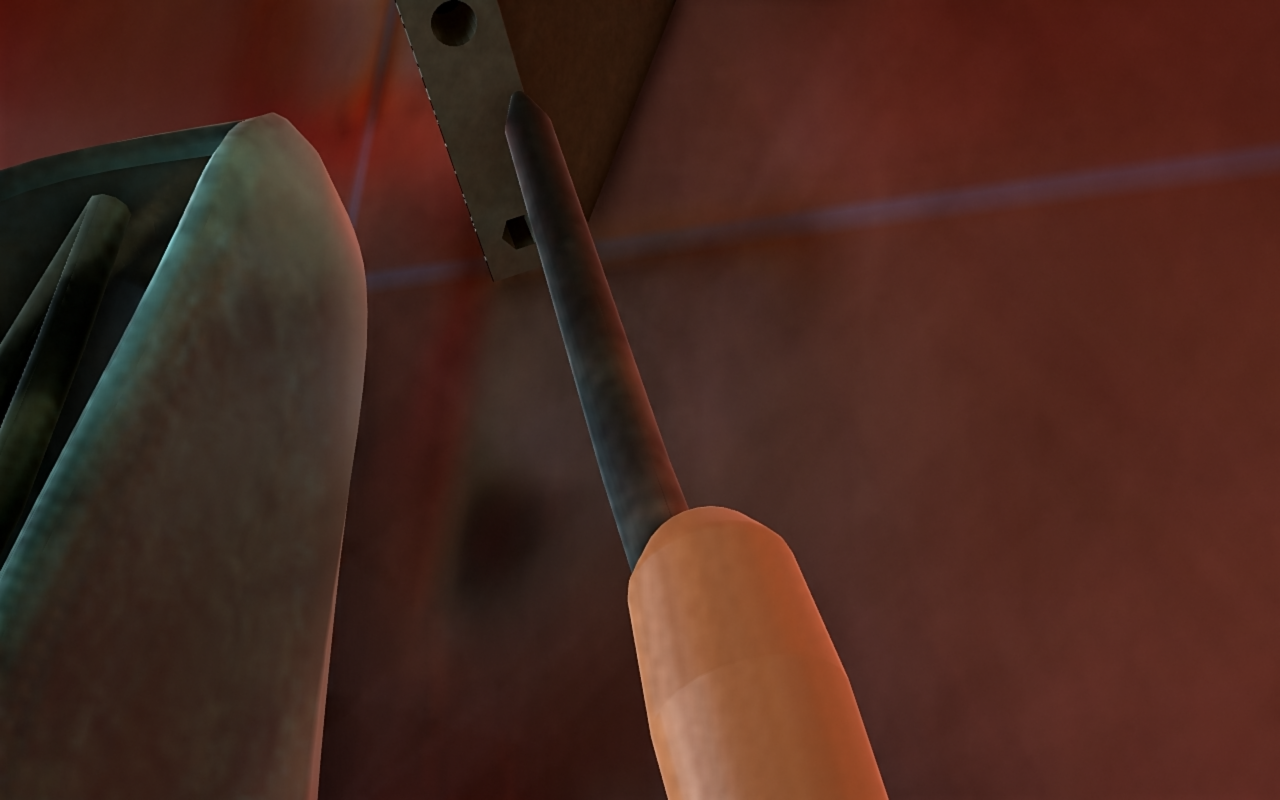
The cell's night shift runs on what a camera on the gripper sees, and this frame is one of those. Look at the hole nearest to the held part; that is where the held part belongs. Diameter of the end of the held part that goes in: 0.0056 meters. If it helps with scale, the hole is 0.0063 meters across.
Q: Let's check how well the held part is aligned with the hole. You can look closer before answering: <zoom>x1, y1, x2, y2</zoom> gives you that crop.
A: <zoom>350, 0, 650, 300</zoom>
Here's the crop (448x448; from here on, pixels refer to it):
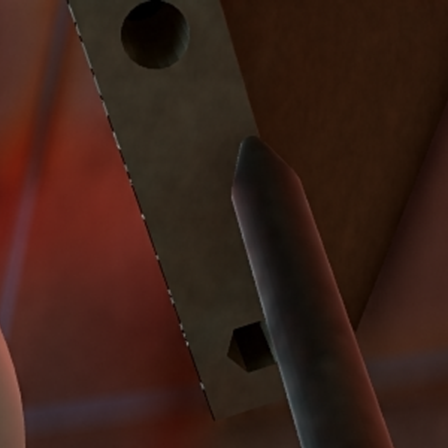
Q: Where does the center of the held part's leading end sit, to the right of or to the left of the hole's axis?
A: right
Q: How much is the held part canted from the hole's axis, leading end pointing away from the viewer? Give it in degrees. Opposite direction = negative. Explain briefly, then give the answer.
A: If it were straight, the held part would be seen about 23° from end-on
It's seen about 27° from end-on
Its tail end leans 27 - 23 = 4° away from the viewer, so its leading end points toward the viewer
Final answer: -4
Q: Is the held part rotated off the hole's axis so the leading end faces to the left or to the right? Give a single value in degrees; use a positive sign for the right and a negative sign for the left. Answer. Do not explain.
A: +5
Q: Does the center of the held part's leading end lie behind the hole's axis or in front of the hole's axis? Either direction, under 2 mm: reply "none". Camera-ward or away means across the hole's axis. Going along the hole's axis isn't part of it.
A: behind
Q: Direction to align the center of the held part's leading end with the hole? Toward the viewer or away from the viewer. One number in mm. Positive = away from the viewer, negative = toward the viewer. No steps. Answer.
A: -3.5
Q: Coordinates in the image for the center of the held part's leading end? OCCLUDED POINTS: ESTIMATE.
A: (252, 146)
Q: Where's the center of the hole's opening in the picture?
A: (155, 35)
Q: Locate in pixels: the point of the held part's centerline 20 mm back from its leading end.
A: (288, 272)
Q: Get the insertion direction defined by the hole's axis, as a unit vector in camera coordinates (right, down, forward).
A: [-0.26, -0.58, 0.77]
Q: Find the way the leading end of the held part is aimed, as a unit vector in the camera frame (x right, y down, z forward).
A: [-0.21, -0.66, 0.73]
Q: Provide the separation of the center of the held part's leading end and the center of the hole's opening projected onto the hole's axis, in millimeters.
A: 23.5
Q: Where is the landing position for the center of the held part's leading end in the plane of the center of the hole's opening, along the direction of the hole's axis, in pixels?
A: (206, 54)
